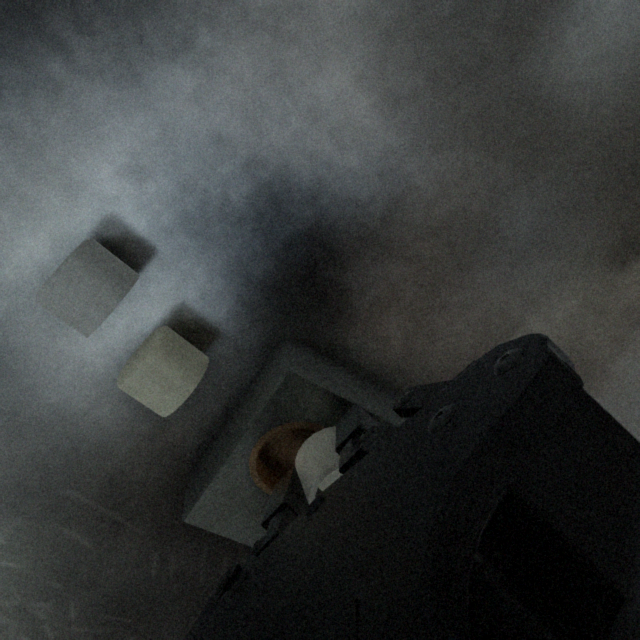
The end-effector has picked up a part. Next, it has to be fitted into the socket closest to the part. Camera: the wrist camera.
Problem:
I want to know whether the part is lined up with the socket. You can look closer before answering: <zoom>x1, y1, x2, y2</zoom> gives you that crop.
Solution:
<zoom>210, 320, 450, 560</zoom>
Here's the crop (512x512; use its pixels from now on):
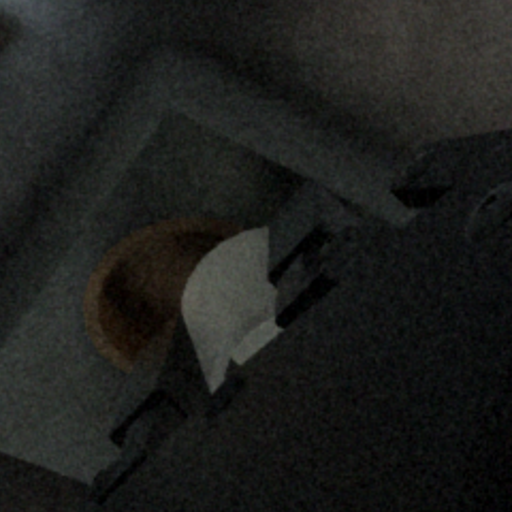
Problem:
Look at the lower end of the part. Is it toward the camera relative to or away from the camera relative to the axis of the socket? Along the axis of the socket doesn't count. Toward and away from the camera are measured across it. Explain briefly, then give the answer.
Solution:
Leading end at (256, 289), socket at (186, 303)
Gap along the axis ≈ 3.2 mm
Pushed straight in, it lands at (252, 273)
Its miss has a component of 15.7 px toward the camera
Scale that way ≈ 6.64 px/mm
Offset = 15.7 / 6.64 = 2.4 mm
Answer: toward
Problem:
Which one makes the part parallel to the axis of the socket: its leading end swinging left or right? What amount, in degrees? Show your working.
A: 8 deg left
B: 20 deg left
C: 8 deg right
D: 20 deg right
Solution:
Leading end at (256, 289)
10 mm back along its center line: (282, 344)
If it were straight, that would be at (270, 347)
The difference has a component of 12.3 px right
At about 9.08 px/mm, that's 12.3 / 9.08 = 1.4 mm
Its back end leans asin(1.4 / 10) = 8° that way, so its leading end points left
Answer: C
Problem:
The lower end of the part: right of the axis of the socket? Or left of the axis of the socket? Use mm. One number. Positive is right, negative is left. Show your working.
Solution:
Leading end at (256, 289), socket at (186, 303)
Gap along the axis ≈ 3.2 mm
Pushed straight in, it lands at (252, 273)
Its miss has a component of 70.6 px right
Scale that way ≈ 8.26 px/mm
Offset = 70.6 / 8.26 = 8.5 mm
Answer: 8.5
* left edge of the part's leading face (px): (180, 313)
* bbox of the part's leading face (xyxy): [179, 222, 330, 353]
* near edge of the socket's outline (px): (170, 231)
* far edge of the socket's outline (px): (201, 370)
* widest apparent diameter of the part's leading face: 158 px
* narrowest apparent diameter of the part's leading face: 123 px
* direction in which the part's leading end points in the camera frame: [-0.27, -0.36, 0.89]
